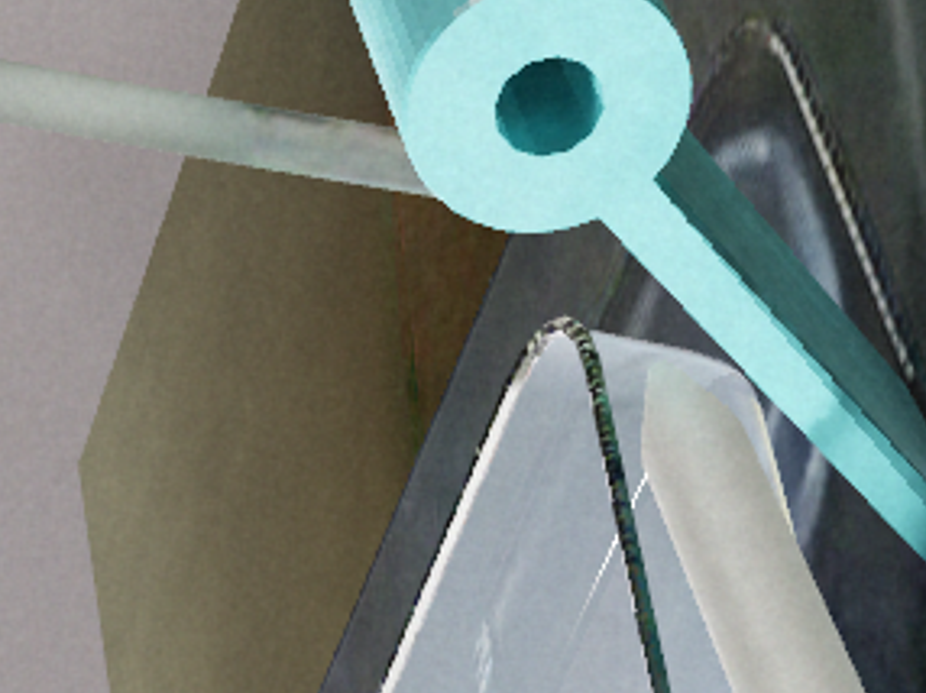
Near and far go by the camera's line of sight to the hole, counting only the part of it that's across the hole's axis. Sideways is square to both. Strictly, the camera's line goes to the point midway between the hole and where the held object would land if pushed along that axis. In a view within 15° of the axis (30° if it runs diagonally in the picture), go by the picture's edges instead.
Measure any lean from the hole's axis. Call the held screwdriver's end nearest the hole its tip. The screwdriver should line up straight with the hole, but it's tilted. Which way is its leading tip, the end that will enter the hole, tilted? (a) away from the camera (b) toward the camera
a
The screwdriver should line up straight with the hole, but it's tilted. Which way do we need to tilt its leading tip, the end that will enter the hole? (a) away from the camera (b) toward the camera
b
